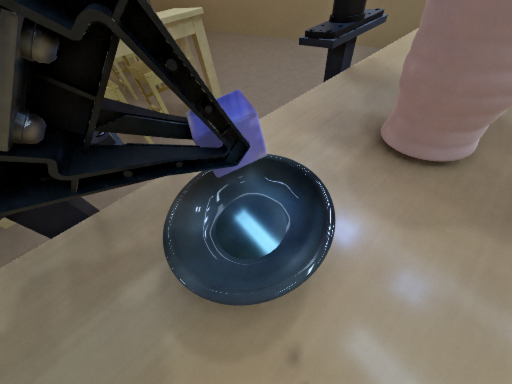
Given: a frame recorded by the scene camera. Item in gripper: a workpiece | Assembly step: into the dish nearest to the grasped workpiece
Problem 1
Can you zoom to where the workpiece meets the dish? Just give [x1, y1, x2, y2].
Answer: [60, 60, 370, 370]
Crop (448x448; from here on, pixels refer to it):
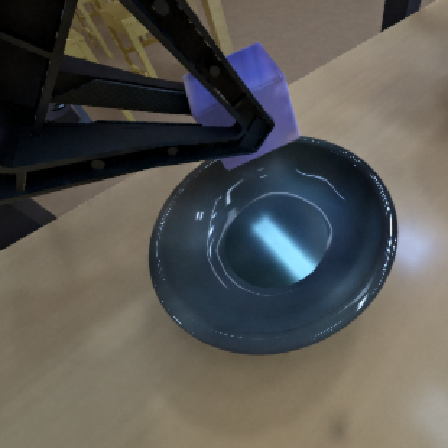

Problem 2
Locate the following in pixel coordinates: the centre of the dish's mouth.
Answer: (267, 212)

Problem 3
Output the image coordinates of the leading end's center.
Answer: (255, 135)

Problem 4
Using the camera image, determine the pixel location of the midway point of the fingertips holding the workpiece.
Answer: (244, 110)

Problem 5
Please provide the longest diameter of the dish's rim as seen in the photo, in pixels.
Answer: 225 px

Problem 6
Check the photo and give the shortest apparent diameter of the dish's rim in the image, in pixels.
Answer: 187 px

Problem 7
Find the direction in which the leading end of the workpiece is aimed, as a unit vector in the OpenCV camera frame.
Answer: [0.24, 0.56, 0.80]

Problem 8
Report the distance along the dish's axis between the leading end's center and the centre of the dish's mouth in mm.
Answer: 12.3 mm

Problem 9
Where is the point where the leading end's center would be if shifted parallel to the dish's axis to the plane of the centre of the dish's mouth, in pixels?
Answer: (260, 156)

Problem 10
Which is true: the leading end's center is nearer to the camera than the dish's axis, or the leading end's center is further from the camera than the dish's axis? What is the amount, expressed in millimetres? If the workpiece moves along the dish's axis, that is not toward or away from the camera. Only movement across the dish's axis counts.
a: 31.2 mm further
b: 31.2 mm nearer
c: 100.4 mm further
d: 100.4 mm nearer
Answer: a

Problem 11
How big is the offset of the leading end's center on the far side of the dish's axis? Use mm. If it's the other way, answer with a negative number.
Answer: +31.2

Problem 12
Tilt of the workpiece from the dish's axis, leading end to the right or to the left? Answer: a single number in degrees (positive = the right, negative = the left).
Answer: +7.4

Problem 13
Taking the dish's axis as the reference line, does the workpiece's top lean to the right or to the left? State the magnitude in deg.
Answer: left, 7.4°
